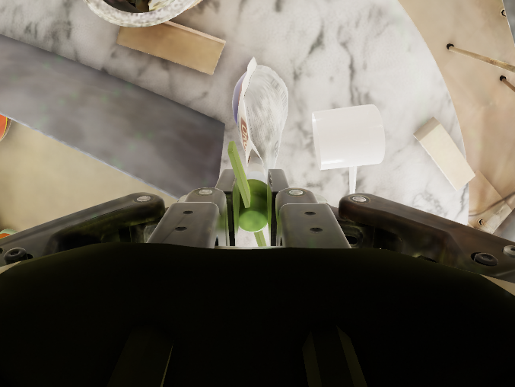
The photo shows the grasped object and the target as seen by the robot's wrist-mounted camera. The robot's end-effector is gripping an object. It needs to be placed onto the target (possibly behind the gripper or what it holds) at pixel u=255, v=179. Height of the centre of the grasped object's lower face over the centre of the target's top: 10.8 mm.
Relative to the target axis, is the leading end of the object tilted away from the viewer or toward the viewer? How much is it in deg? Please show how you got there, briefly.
Leading end at (252,193)
20 mm back along its center line: (251,220)
If it were straight, that would be at (252,220)
The difference has a component of 0.1 px away from the viewer
At about 1.93 px/mm, that's 0.1 / 1.93 = 0.1 mm
Its back end leans asin(0.1 / 20) = 0° that way
Final answer: 0°
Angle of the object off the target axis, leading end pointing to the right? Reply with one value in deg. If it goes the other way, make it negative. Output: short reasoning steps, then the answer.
Leading end at (252,193)
20 mm back along its center line: (251,220)
If it were straight, that would be at (252,220)
The difference has a component of 0.9 px to the left
At about 2.46 px/mm, that's 0.9 / 2.46 = 0.4 mm
Its back end leans asin(0.4 / 20) = 1° that way, so its leading end points to the right
Final answer: +1
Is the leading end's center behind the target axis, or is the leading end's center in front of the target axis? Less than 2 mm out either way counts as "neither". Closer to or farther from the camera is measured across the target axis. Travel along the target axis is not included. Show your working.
Leading end at (252,193), target at (255,179)
Gap along the axis ≈ 10.8 mm
Pushed straight on, it lands at (252,180)
Its miss has a component of 0.4 px away from the viewer
Scale that way ≈ 1.78 px/mm
Offset = 0.4 / 1.78 = 0.2 mm
Final answer: neither
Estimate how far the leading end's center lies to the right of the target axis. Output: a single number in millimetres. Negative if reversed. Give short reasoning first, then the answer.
Leading end at (252,193), target at (255,179)
Gap along the axis ≈ 10.8 mm
Pushed straight on, it lands at (252,180)
Its miss has a component of 3.4 px to the left
Scale that way ≈ 2.09 px/mm
Offset = 3.4 / 2.09 = 1.6 mm
Final answer: -1.6
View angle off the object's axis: 34°
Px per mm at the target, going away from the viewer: 1.8
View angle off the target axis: 32°
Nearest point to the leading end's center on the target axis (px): (255,192)
